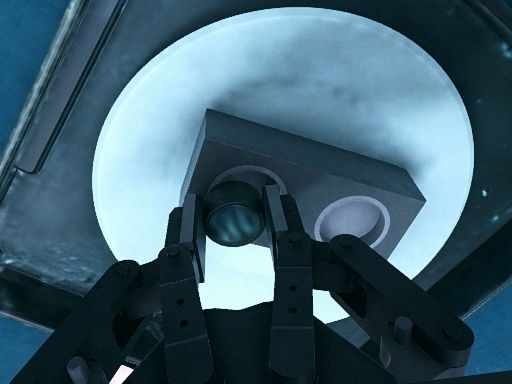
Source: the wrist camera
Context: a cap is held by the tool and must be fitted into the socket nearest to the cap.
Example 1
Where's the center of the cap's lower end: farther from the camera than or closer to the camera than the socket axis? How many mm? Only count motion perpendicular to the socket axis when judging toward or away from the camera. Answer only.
closer, 2 mm
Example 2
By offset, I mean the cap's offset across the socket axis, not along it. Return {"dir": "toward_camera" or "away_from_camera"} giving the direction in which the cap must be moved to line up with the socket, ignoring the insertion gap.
{"dir": "away_from_camera"}
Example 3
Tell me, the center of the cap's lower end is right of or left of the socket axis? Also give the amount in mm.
left, 7 mm
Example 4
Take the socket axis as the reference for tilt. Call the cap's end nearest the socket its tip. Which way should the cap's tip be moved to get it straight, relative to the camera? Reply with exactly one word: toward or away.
away
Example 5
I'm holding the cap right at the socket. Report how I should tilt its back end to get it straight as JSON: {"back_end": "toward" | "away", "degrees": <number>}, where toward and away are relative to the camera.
{"back_end": "toward", "degrees": 3}
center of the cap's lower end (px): [233, 204]
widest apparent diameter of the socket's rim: 70 px
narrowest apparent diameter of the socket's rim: 57 px
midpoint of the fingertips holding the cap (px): [233, 214]
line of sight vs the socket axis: 35°
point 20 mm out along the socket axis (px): [249, 225]
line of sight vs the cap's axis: 38°
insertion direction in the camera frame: [-0.06, -0.55, 0.83]
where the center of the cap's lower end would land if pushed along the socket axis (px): [232, 198]
